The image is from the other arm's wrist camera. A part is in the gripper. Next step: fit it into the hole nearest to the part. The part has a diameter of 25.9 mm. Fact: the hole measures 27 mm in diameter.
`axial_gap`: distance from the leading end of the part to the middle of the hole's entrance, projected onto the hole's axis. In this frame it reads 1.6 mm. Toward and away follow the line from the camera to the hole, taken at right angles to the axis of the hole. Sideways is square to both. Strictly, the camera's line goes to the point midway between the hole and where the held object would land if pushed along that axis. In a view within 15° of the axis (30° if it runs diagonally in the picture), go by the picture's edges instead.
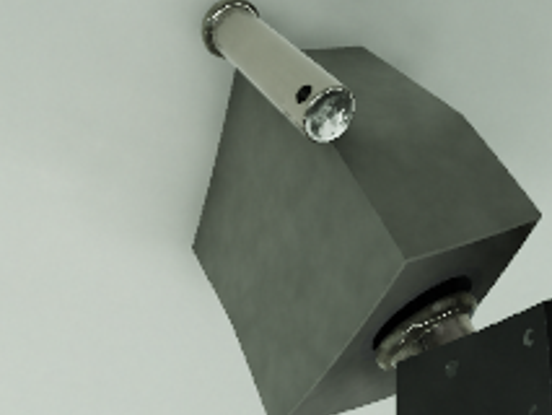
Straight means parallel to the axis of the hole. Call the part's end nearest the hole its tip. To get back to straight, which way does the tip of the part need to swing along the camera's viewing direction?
Away from the camera
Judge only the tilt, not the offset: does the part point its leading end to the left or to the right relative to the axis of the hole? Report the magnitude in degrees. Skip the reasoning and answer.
2° right
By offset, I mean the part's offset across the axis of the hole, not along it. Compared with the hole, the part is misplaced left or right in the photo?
Left
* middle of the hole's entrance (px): (423, 316)
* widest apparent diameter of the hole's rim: 121 px
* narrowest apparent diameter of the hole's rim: 37 px
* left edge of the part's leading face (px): (374, 354)
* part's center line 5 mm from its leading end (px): (431, 341)
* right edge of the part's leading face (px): (470, 291)
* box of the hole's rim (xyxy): [371, 276, 472, 352]
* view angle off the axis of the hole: 69°
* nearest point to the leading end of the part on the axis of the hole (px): (425, 321)
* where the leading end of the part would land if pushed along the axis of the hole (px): (419, 319)
